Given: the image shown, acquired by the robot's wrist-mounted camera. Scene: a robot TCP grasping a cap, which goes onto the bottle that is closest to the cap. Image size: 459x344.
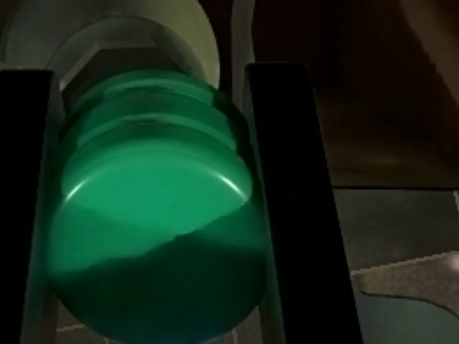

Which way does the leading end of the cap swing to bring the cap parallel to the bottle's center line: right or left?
left
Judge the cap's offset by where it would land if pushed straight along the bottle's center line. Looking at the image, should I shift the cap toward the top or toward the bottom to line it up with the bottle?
Shift it toward the top of the image.
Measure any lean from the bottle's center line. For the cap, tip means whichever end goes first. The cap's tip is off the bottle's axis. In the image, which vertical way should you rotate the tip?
Down
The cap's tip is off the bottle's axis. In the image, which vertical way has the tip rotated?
Up
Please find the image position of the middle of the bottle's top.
(132, 122)
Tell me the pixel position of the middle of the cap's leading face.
(155, 161)
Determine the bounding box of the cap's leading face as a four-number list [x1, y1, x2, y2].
[54, 67, 258, 250]
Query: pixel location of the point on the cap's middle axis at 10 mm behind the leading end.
(156, 214)
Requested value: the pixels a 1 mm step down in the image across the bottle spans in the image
7.8
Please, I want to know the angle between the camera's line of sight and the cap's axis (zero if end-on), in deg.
34
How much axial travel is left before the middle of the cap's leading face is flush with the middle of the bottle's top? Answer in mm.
Can't tell exactly when looking along the axis: about 0 to 8 mm. A side view would settle it.
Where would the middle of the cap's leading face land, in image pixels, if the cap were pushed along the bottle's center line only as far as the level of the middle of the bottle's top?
(151, 152)
